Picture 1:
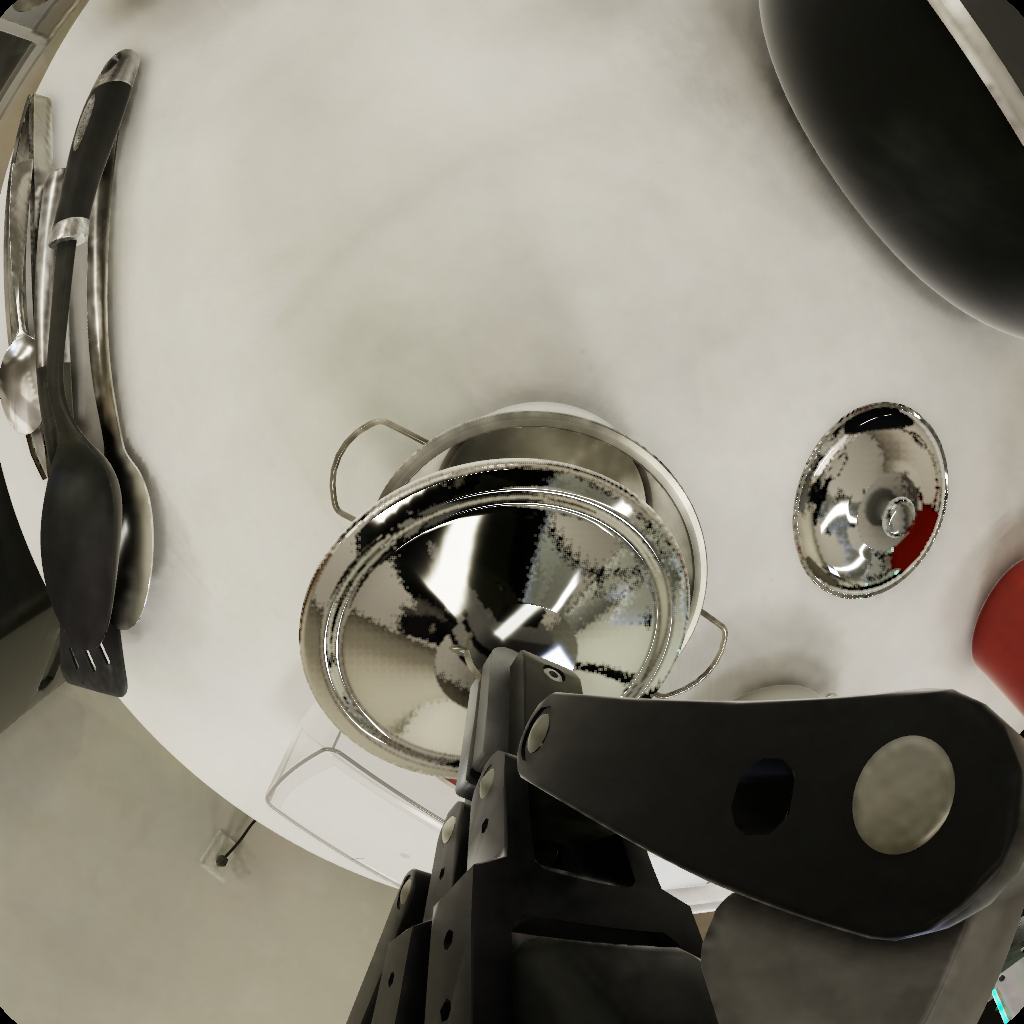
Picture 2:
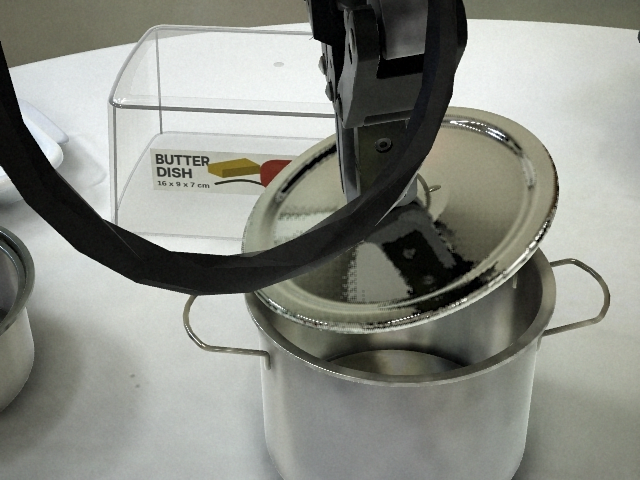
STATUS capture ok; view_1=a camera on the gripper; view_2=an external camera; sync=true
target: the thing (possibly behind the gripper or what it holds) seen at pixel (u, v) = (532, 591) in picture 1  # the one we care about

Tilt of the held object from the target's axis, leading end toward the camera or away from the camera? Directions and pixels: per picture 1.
Toward
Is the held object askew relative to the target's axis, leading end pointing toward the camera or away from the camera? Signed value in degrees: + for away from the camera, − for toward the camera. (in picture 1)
-3
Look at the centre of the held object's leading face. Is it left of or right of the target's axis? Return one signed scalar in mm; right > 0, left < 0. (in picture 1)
-4.5
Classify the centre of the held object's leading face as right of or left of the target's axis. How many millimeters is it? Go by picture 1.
Left, 4.5 mm
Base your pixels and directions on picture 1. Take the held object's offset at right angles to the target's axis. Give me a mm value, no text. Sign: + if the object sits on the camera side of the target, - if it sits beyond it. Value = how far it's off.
-9.8
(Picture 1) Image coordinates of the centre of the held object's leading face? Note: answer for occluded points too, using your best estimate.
[505, 653]
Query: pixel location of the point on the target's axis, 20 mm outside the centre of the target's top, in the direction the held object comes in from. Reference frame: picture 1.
[527, 630]
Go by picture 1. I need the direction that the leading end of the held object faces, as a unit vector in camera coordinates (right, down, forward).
[-0.19, -0.39, 0.90]
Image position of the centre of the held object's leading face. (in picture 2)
[395, 211]
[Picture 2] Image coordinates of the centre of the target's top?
[398, 276]
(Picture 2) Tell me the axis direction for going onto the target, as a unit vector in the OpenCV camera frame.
[0.02, 0.81, 0.58]
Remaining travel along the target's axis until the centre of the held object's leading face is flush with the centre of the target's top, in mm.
17.2 mm
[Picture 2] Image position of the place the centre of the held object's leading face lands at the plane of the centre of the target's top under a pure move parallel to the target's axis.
[394, 256]
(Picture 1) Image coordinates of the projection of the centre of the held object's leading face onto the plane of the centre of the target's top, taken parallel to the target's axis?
[511, 619]
